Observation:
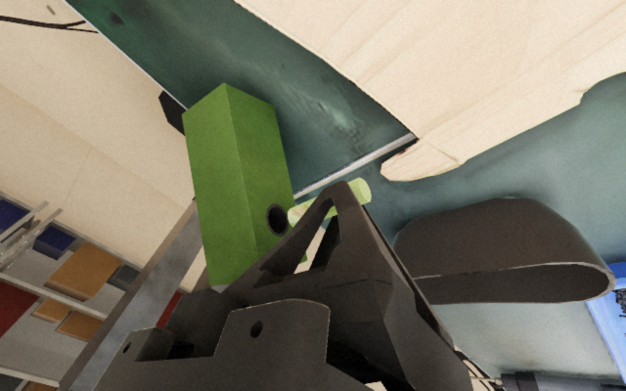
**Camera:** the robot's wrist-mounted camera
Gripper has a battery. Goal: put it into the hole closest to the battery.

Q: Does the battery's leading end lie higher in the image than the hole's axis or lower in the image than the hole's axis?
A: lower
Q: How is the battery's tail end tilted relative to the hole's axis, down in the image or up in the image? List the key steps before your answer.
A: Leading end at (293, 219)
50 mm back along its center line: (366, 188)
If it were straight, that would be at (369, 199)
The difference has a component of 10.7 px up in the image
At about 1.92 px/mm, that's 10.7 / 1.92 = 5.6 mm
Its tail end leans asin(5.6 / 50) = 6° that way, so its leading end points down in the image
=> up
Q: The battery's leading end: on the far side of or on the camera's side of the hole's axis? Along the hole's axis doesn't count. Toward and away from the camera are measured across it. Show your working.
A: Leading end at (293, 219), hole at (277, 220)
Gap along the axis ≈ 7.3 mm
Pushed straight in, it lands at (284, 221)
Its miss has a component of 6.1 px away from the camera
Scale that way ≈ 1.01 px/mm
Offset = 6.1 / 1.01 = 6.0 mm
=> far side
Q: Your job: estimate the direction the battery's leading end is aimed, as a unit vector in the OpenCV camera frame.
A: [-0.80, 0.37, 0.48]
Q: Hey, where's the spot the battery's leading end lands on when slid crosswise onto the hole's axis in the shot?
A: (287, 217)
